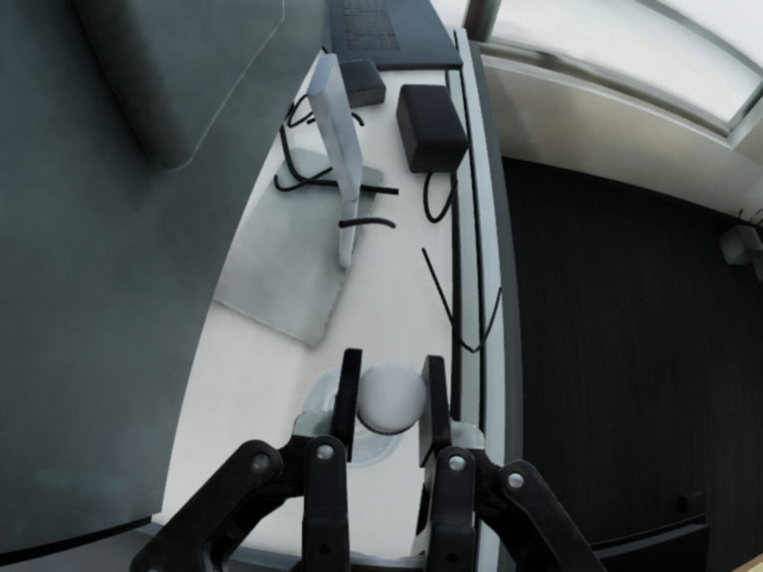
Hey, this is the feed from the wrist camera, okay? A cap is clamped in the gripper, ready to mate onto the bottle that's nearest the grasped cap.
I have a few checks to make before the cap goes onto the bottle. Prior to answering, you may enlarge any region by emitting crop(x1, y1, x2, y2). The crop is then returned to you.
crop(310, 330, 480, 500)
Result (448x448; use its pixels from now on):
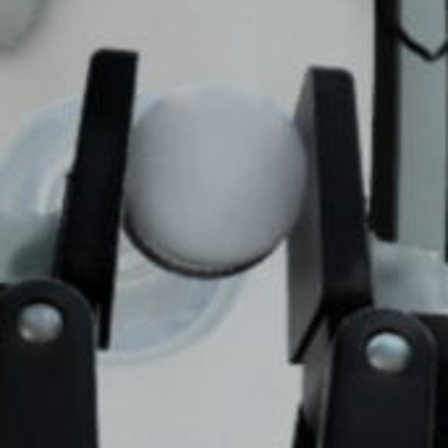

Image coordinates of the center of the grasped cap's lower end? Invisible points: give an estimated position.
(205, 188)

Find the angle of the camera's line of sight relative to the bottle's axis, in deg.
6

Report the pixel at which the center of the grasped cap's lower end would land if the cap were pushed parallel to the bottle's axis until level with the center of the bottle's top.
(192, 206)

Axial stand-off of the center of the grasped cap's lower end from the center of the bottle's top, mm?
Hard to tell from nearly end-on: roughly 14 to 33 mm. A side view would settle it.

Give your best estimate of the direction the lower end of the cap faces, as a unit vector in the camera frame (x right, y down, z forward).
[-0.07, 0.42, 0.90]

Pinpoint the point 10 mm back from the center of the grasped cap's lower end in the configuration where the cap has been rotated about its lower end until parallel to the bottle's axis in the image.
(212, 180)

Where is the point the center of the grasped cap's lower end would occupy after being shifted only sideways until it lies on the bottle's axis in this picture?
(118, 187)

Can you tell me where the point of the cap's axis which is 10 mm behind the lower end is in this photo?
(212, 179)

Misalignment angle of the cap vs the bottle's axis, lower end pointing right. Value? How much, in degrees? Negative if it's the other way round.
0
